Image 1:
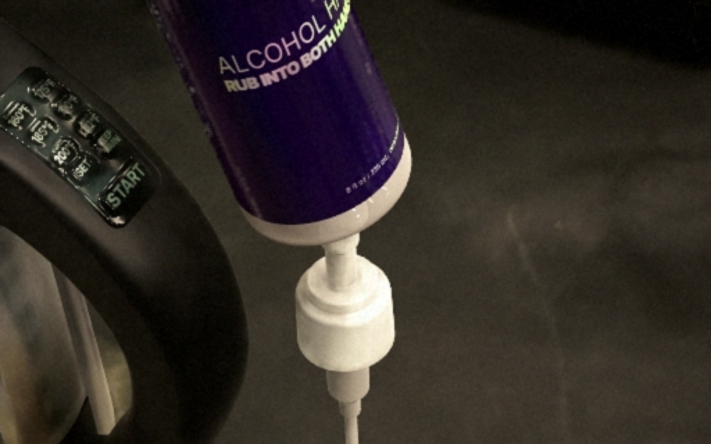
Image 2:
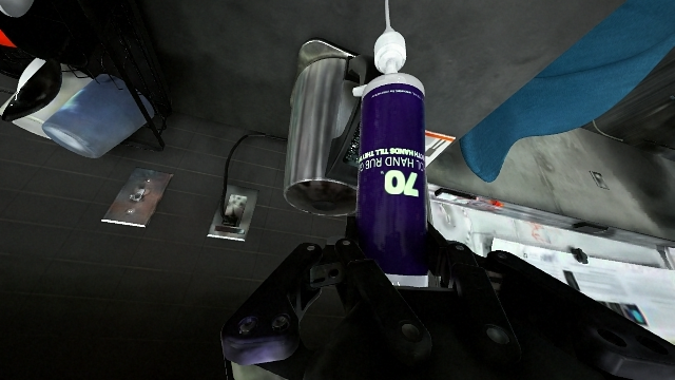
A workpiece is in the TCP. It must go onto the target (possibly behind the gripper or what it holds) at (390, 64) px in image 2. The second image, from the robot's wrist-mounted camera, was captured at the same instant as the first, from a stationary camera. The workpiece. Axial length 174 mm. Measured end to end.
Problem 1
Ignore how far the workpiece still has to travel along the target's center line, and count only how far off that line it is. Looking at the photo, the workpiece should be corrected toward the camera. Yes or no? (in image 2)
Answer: Yes
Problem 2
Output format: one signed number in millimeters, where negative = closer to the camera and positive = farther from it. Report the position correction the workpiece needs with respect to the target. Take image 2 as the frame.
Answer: -2
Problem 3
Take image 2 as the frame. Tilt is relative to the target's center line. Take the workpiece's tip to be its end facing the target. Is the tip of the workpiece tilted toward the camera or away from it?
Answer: toward
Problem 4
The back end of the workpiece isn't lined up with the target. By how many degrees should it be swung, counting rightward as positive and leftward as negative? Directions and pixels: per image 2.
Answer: +4°
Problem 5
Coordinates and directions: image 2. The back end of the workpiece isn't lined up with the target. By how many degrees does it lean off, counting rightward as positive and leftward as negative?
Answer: -4°
